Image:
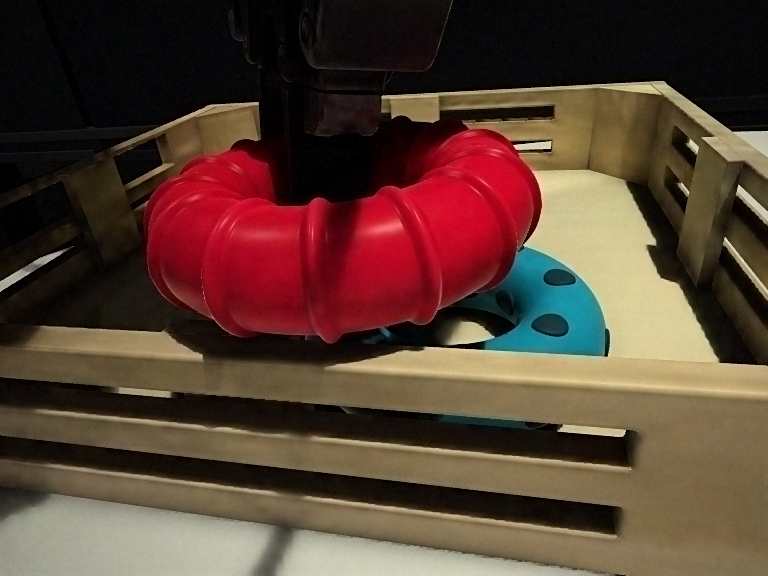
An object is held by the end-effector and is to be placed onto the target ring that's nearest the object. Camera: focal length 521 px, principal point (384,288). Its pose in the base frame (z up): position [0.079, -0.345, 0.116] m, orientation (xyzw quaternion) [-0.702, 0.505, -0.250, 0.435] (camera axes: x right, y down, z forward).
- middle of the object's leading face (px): (350,257)
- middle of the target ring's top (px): (448,284)
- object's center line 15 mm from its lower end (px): (342,204)
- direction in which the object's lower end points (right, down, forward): [0.10, 0.86, 0.49]
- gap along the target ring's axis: 22 mm
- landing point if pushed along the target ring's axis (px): (359,325)
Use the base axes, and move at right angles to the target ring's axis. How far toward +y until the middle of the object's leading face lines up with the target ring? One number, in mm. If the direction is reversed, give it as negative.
-19
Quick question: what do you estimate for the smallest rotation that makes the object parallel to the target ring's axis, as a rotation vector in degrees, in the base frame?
[1, 0, 0]
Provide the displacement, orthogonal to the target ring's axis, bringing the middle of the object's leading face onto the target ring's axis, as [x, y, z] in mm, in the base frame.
[29.0, -18.6, 0.0]
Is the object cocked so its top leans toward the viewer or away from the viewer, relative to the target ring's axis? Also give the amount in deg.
away, 0.1°
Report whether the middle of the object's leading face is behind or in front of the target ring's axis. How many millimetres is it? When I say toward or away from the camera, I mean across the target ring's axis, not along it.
in front, 20 mm
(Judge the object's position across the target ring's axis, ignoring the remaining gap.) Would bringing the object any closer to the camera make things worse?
Yes
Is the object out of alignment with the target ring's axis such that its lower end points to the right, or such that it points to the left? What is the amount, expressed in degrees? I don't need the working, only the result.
right, 0.9°
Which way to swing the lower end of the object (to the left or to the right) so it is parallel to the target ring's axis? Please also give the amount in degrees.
left, 0.9°
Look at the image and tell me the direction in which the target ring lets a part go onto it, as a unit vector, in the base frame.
[0.00, 0.00, -1.00]
